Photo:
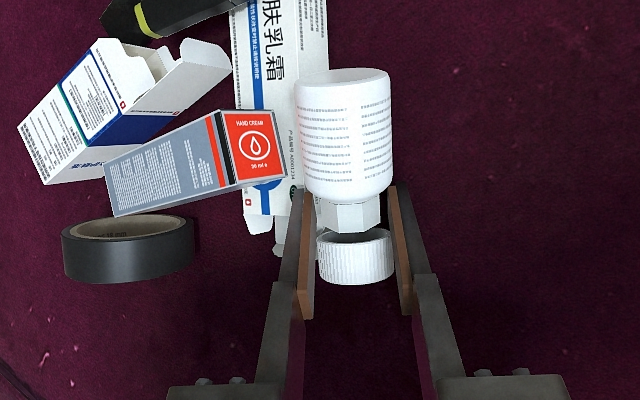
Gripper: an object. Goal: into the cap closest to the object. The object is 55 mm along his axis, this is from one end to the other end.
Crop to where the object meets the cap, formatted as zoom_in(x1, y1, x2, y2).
zoom_in(220, 10, 490, 280)
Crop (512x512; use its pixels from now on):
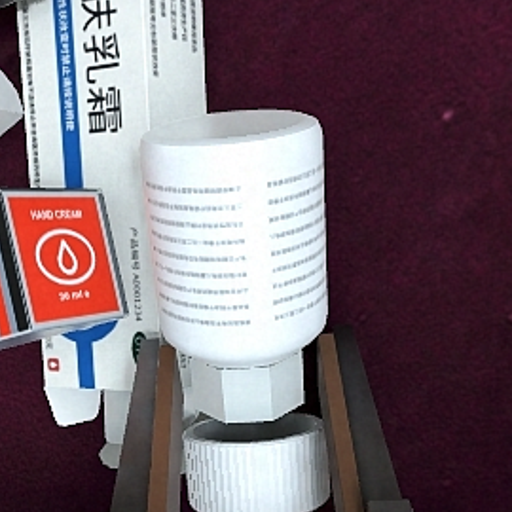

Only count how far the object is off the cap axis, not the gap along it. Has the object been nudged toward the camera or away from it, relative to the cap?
Away from it

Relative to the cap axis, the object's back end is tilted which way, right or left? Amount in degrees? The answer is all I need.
0 degrees

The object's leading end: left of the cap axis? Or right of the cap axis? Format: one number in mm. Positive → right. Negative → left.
-0.5

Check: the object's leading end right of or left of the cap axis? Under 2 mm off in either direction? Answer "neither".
neither

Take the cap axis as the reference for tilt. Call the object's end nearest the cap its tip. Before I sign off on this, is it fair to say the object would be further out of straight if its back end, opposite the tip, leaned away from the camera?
No

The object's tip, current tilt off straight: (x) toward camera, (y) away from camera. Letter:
y

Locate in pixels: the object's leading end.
[249, 395]

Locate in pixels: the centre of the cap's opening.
[254, 426]

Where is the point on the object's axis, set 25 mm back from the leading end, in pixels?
[240, 282]

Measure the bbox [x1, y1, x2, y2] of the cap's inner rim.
[192, 413, 316, 442]

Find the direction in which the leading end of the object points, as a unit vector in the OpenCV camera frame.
[0.10, 0.90, 0.42]

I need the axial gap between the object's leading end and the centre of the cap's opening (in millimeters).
5.7

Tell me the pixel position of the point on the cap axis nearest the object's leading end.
[252, 399]

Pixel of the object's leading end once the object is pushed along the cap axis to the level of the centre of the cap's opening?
[251, 422]

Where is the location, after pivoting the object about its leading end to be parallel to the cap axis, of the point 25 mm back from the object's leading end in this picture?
[239, 275]
